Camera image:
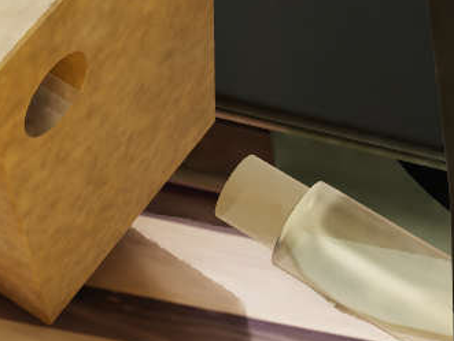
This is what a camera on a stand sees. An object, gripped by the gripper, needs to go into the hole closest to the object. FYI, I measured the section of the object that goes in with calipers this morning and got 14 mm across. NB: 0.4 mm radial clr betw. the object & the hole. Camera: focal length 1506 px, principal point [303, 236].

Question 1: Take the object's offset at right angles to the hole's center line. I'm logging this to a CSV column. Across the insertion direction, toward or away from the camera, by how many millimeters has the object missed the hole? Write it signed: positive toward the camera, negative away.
-2.4

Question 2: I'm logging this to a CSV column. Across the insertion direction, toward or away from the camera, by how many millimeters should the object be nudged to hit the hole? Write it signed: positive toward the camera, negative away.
2.4

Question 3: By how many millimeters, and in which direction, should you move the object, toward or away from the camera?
2.4 mm toward the camera

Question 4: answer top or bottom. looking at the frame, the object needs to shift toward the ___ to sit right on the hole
bottom

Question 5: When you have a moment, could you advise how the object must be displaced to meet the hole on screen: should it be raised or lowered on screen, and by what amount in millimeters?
Lowered, 2.8 mm

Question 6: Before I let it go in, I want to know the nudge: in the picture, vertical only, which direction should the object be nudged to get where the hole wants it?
Down
